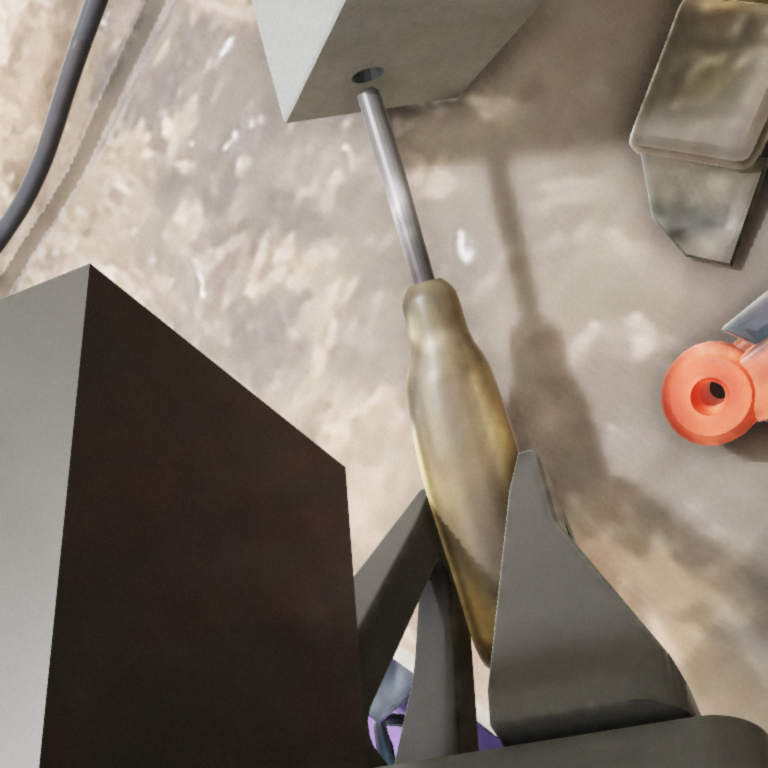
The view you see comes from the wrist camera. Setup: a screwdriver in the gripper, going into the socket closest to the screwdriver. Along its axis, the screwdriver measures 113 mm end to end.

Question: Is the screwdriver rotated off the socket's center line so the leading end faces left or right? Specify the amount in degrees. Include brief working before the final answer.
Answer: Leading end at [367, 89]
50 mm back along its center line: [445, 344]
If it were straight, that would be at [437, 346]
The difference has a component of 9.0 px right
At about 5.35 px/mm, that's 9.0 / 5.35 = 1.7 mm
Its tail end leans asin(1.7 / 50) = 2° that way, so its leading end points left
Answer: Left, 2°

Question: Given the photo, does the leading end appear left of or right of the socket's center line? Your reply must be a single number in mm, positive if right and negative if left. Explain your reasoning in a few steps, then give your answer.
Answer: Leading end at [367, 89], socket at [367, 75]
Gap along the axis ≈ 2.7 mm
Pushed straight in, it lands at [363, 75]
Its miss has a component of 4.5 px left
Scale that way ≈ 5.34 px/mm
Offset = 4.5 / 5.34 = 0.8 mm
Answer: -0.8

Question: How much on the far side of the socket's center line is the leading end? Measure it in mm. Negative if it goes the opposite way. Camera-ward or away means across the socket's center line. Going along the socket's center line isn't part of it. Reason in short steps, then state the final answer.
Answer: Leading end at [367, 89], socket at [367, 75]
Gap along the axis ≈ 2.7 mm
Pushed straight in, it lands at [363, 75]
Its miss has a component of 0.6 px towards the camera
Scale that way ≈ 2.02 px/mm
Offset = 0.6 / 2.02 = 0.3 mm
Answer: -0.3

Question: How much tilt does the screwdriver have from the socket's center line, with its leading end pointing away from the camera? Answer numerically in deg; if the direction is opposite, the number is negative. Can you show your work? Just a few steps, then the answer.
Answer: If it were straight, the screwdriver would be seen about 70° from end-on
It's seen about 74° from end-on
Its tail end leans 74 - 70 = 4° away from the camera, so its leading end points towards the camera
Answer: -4

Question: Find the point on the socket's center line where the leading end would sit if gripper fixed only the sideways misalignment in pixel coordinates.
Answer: [371, 88]
